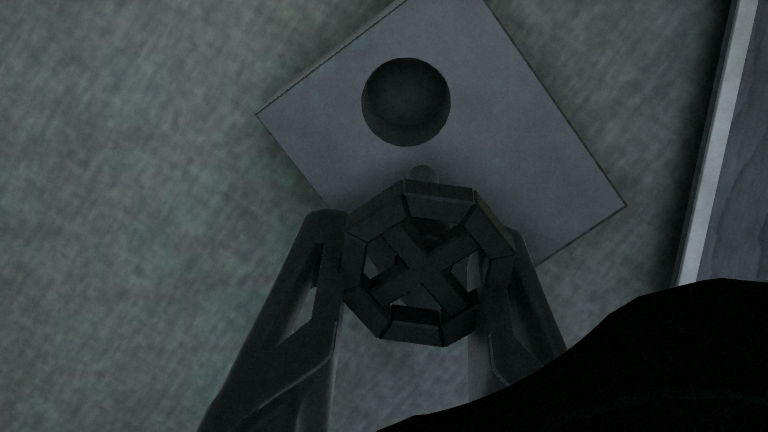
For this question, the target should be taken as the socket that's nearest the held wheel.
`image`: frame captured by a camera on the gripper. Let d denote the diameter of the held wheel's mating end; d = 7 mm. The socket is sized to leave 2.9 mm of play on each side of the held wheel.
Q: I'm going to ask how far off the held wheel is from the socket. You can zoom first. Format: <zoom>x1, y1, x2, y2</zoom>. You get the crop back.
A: <zoom>200, 0, 590, 390</zoom>
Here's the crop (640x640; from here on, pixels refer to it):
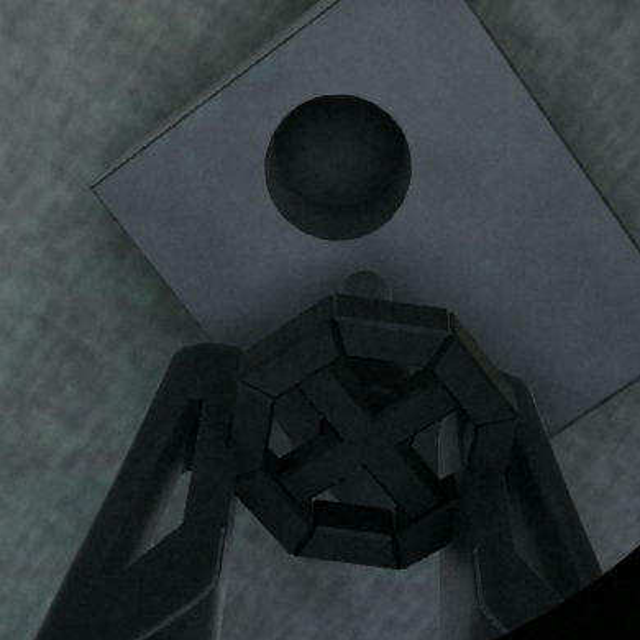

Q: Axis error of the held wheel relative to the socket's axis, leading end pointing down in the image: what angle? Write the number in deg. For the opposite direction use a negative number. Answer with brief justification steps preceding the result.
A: Leading end at (365, 282)
20 mm back along its center line: (367, 396)
If it were straight, that would be at (367, 346)
The difference has a component of 51.4 px down in the image
At about 12.88 px/mm, that's 51.4 / 12.88 = 4.0 mm
Its back end leans asin(4.0 / 20) = 12° that way, so its leading end points up in the image
Answer: -12

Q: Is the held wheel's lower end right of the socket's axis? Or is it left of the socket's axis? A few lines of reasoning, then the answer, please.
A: Leading end at (365, 282), socket at (337, 168)
Gap along the axis ≈ 2.7 mm
Pushed straight in, it lands at (364, 275)
Its miss has a component of 28.0 px right
Scale that way ≈ 11.38 px/mm
Offset = 28.0 / 11.38 = 2.5 mm
Answer: Right

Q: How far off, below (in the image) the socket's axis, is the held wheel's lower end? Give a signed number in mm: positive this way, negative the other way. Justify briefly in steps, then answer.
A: Leading end at (365, 282), socket at (337, 168)
Gap along the axis ≈ 2.7 mm
Pushed straight in, it lands at (364, 275)
Its miss has a component of 106.8 px down in the image
Scale that way ≈ 11.21 px/mm
Offset = 106.8 / 11.21 = 9.5 mm
Answer: 9.5

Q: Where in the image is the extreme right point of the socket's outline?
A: (411, 169)

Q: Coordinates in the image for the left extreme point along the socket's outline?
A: (264, 168)

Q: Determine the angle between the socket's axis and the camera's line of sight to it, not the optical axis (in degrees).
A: 9 deg

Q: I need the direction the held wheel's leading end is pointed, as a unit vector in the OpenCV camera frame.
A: [0.03, -0.47, 0.88]

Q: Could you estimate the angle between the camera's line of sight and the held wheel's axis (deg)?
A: 25 deg

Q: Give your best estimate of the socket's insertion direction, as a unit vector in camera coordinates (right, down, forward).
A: [0.03, -0.28, 0.96]
